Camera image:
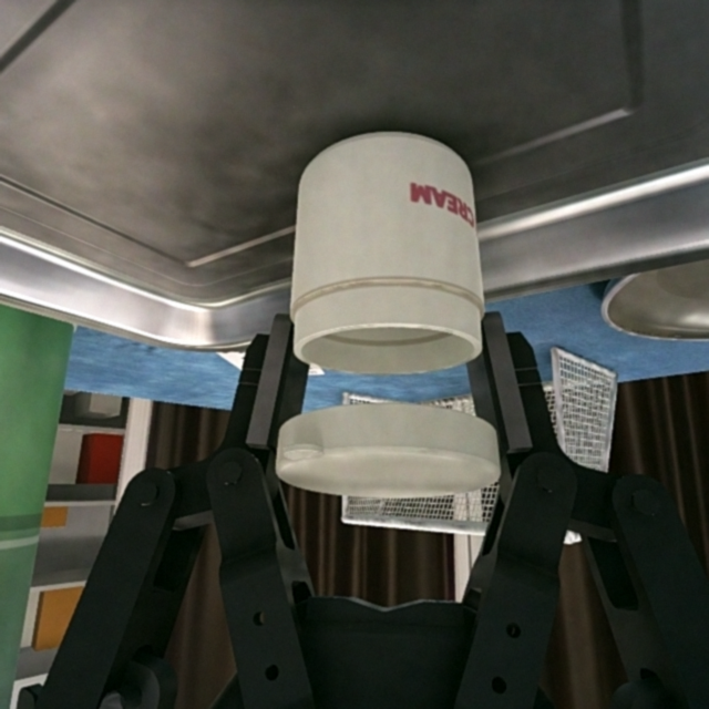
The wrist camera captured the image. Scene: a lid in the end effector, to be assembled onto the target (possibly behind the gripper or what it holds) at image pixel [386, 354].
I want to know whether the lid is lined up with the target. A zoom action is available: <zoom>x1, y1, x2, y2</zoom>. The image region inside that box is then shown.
<zoom>210, 210, 560, 560</zoom>
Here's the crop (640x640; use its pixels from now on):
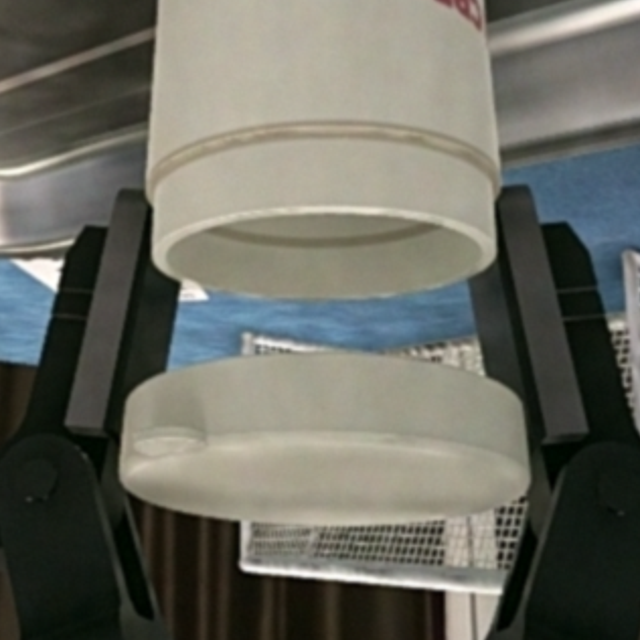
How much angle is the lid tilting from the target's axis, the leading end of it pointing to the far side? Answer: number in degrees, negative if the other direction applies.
+10
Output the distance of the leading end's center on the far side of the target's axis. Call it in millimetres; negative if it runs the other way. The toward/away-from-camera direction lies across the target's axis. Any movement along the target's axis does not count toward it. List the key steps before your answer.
Leading end at [321, 416], target at [322, 263]
Gap along the axis ≈ 19.5 mm
Pushed straight on, it lands at [319, 278]
Its miss has a component of 15.2 px to the far side
Scale that way ≈ 1.86 px/mm
Offset = 15.2 / 1.86 = 8.2 mm
Answer: +8.2
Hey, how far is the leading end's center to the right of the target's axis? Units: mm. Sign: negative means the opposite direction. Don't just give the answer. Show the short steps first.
Leading end at [321, 416], target at [322, 263]
Gap along the axis ≈ 19.5 mm
Pushed straight on, it lands at [319, 278]
Its miss has a component of 2.4 px left
Scale that way ≈ 7.25 px/mm
Offset = 2.4 / 7.25 = 0.3 mm
Answer: -0.3
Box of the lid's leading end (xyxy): [126, 350, 522, 461]
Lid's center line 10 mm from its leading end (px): [321, 490]
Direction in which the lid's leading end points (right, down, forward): [0.03, -0.90, 0.43]
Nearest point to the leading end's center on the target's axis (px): [323, 410]
